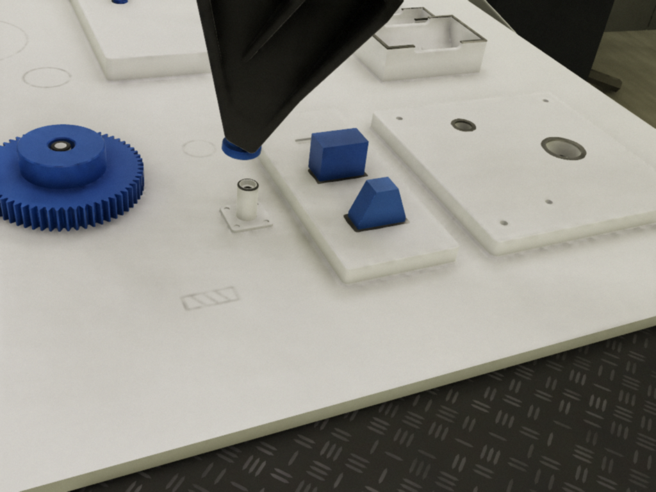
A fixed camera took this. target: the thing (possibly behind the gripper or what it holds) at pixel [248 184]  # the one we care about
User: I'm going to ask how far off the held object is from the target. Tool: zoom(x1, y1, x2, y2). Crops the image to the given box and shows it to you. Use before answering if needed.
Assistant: zoom(190, 120, 290, 220)
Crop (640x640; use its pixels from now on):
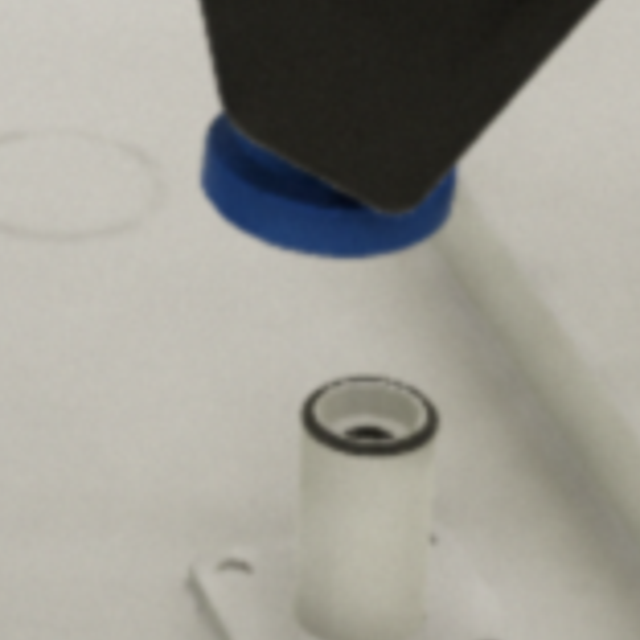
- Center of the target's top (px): (370, 411)
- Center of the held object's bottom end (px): (326, 197)
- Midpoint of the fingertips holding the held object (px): (300, 100)
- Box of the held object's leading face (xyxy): [200, 134, 451, 262]
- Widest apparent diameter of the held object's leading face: 254 px
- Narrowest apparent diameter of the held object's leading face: 125 px
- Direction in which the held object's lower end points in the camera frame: [-0.16, 0.80, 0.58]
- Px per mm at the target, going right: 16.4
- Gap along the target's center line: 19 mm
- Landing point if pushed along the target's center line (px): (313, 464)
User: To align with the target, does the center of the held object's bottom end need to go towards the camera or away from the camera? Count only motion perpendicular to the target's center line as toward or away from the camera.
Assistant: Away
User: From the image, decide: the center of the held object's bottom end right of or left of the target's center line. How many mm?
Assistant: 3 mm left
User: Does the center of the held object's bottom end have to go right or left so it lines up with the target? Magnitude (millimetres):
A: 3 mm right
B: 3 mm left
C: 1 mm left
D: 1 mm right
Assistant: A
